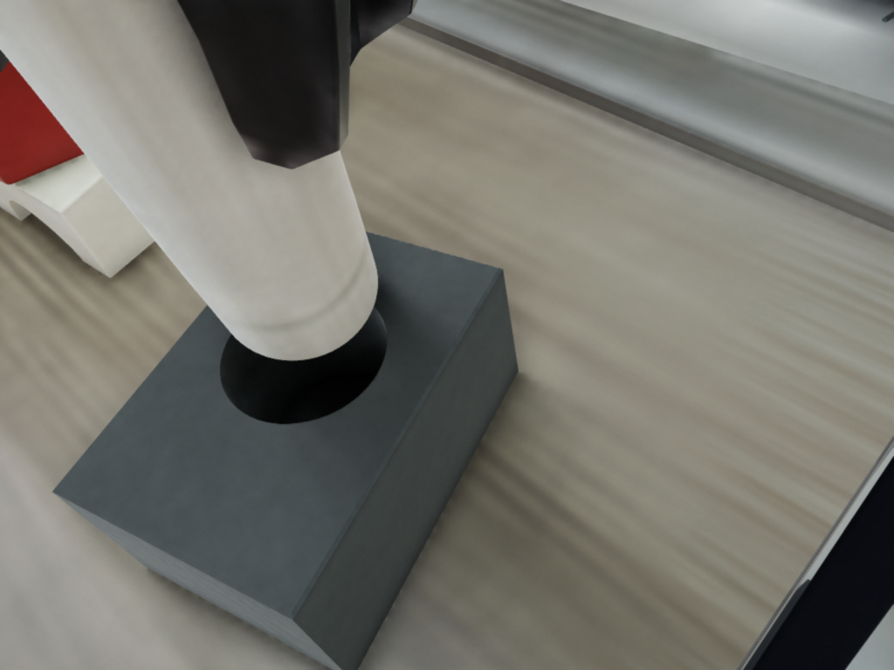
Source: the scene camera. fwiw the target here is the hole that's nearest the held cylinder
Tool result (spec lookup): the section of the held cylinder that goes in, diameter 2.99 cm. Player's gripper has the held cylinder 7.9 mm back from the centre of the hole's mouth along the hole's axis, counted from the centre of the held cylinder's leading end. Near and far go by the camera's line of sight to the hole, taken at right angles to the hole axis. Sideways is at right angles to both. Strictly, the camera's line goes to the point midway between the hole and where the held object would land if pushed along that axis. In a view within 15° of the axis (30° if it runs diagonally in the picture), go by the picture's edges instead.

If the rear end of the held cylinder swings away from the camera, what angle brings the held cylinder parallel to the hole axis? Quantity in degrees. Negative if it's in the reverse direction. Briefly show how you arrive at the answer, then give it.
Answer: If it were straight, the held cylinder would be seen about 45° from end-on
It's seen about 29° from end-on
Its rear end leans 45 - 29 = 16° nearer to the camera, so its leading end points further from the camera
=> 16
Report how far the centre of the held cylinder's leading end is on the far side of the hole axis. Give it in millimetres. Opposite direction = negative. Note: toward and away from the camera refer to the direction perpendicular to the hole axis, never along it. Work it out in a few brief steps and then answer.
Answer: Leading end at [298, 287], hole at [303, 350]
Gap along the axis ≈ 7.9 mm
Pushed straight in, it lands at [311, 314]
Its miss has a component of 29.1 px further from the camera
Scale that way ≈ 3.93 px/mm
Offset = 29.1 / 3.93 = 7.4 mm
=> 7.4
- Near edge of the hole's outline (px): [333, 413]
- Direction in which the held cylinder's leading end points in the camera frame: [0.04, 0.37, 0.93]
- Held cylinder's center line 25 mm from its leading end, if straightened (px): [250, 186]
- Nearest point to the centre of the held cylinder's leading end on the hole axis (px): [289, 324]
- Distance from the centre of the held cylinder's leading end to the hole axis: 8.6 mm
